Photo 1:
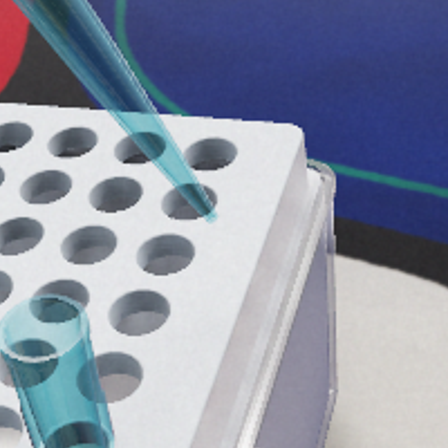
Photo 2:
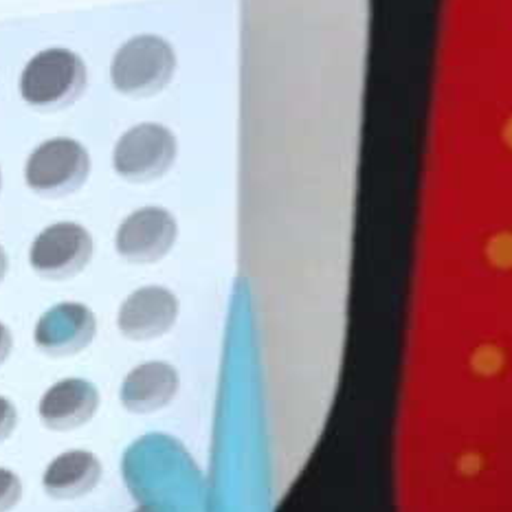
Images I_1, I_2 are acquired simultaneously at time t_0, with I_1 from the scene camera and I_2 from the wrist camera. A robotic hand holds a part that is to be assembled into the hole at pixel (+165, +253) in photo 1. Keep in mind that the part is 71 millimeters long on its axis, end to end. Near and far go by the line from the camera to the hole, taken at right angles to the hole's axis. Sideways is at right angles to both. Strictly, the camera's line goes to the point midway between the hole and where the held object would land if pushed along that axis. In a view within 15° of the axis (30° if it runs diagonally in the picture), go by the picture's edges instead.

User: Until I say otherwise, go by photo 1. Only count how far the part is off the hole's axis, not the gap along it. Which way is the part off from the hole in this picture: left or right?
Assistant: right
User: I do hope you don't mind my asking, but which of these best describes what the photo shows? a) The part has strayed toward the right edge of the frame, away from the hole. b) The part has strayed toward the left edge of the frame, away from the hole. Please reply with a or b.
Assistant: a
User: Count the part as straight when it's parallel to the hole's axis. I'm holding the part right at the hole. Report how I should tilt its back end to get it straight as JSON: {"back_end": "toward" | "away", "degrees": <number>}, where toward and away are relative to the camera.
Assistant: {"back_end": "toward", "degrees": 4}
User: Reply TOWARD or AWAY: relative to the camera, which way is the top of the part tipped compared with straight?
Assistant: AWAY
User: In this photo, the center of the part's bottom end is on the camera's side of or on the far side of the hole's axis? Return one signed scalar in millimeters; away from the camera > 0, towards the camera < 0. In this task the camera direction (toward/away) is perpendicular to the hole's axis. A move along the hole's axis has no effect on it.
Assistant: -5.6
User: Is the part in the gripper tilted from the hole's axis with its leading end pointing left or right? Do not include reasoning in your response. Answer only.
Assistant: right
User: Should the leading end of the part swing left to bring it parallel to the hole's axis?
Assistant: yes
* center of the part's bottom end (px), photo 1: (213, 219)
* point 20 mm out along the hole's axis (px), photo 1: (142, 127)
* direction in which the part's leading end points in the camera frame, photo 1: [0.55, 0.68, 0.48]
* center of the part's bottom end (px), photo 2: (240, 279)
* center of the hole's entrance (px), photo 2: (146, 237)
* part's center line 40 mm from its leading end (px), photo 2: (238, 501)
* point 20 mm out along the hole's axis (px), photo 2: (211, 313)
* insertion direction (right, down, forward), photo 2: [-0.35, -0.49, 0.79]
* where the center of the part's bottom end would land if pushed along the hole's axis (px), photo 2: (210, 246)
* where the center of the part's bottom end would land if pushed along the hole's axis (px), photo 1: (221, 275)
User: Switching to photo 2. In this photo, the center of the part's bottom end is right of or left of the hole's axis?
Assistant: right
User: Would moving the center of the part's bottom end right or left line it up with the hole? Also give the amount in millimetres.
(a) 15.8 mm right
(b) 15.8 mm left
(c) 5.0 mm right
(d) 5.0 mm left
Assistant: d
